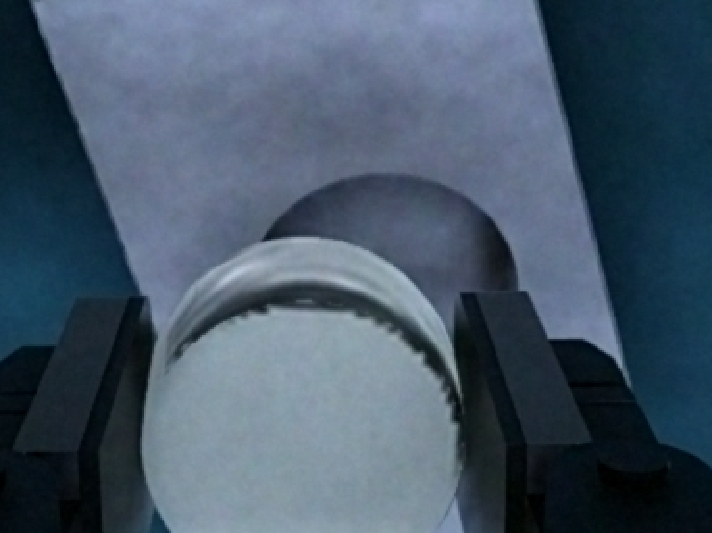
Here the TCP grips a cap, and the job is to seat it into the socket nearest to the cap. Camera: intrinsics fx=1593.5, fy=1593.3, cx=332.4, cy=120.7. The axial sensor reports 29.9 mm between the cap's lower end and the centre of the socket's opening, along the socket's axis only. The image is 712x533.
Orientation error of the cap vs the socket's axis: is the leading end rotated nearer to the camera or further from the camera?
further
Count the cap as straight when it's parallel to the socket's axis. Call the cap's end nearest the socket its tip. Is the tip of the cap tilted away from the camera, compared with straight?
Yes
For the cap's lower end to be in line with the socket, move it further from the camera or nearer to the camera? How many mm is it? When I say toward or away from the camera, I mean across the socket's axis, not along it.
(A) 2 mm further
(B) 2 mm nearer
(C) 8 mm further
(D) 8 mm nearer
C
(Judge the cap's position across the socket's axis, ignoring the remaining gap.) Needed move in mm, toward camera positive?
-8 mm
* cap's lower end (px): x=303, y=374
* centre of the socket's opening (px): x=382, y=296
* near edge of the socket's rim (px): x=378, y=173
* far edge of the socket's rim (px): x=386, y=411
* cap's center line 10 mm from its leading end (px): x=303, y=413
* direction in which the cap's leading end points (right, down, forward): [-0.02, -0.23, 0.97]
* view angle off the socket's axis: 29 degrees
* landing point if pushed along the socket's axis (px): x=303, y=241
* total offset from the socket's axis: 12 mm
